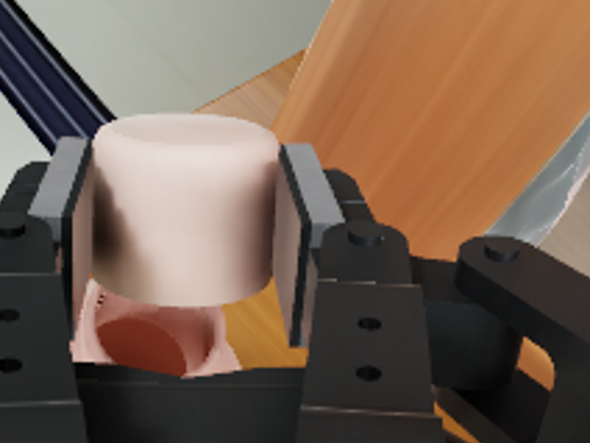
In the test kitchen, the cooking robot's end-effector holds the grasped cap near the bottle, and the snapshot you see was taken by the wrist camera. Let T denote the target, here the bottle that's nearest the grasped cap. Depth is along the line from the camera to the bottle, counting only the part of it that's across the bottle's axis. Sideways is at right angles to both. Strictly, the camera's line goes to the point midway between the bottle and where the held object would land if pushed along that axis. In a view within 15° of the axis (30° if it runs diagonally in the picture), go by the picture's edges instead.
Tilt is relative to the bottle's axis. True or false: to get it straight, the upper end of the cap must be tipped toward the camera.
True

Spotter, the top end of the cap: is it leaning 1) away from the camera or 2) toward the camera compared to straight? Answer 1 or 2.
1

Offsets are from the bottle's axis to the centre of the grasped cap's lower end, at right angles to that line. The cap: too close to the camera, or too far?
Too far

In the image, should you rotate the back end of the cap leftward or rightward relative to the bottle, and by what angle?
Rightward, 23°

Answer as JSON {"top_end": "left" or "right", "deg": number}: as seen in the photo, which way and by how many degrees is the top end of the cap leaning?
{"top_end": "left", "deg": 23}

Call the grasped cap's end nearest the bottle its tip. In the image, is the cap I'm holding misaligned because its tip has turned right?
Yes
